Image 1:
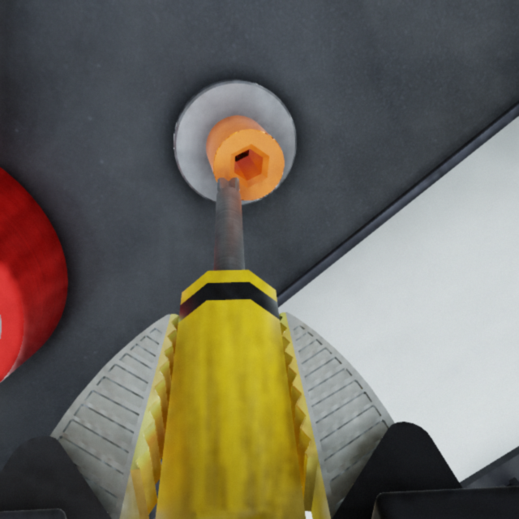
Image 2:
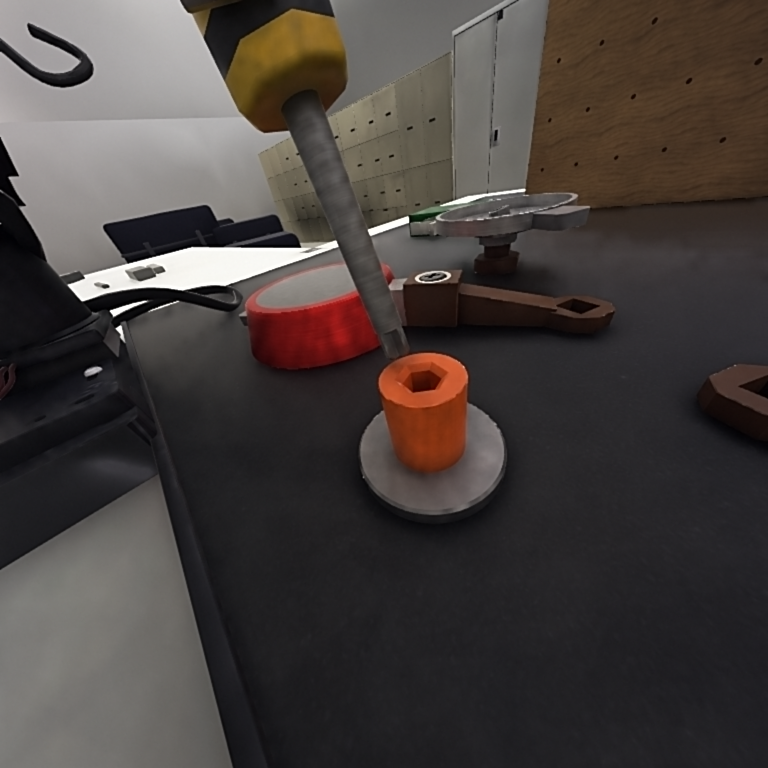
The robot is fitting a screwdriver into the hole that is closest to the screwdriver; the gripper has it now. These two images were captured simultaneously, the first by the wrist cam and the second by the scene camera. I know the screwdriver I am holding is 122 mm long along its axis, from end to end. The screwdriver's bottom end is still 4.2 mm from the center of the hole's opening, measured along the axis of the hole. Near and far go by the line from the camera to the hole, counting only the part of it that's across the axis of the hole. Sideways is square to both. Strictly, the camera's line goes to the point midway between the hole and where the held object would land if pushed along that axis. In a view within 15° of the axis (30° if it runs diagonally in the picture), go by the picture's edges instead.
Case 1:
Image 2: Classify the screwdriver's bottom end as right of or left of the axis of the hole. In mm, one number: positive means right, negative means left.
-6.2

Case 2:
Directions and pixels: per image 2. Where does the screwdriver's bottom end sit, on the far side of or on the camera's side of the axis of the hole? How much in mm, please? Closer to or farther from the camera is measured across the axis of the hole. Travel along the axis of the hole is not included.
Far side, 8.3 mm

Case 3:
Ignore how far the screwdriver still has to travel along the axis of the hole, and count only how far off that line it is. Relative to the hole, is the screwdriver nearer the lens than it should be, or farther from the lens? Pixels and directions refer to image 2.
Farther

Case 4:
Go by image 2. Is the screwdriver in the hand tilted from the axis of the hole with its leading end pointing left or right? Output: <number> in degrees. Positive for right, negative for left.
+11.6

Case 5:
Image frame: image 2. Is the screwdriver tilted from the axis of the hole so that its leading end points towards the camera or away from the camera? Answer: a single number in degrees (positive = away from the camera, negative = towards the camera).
-6.6

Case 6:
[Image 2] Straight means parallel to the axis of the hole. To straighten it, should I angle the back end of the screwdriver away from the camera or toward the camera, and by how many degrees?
Toward the camera, 6.6 degrees
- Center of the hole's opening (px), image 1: [249, 166]
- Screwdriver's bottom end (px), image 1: [228, 184]
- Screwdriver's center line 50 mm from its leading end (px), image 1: [229, 267]
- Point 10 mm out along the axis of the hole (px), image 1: [254, 173]
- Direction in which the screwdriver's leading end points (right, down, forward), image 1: [-0.06, -0.62, 0.78]
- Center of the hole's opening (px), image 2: [421, 376]
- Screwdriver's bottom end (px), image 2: [399, 354]
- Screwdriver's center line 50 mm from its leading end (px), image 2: [329, 178]
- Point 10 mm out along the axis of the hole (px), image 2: [418, 349]
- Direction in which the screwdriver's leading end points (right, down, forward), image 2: [0.36, 0.80, 0.47]
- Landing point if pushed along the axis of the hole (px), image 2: [400, 364]
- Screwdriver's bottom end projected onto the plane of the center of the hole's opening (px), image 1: [227, 181]

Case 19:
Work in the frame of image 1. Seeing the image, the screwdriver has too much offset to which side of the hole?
The left

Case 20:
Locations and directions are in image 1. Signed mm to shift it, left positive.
-10.3 mm
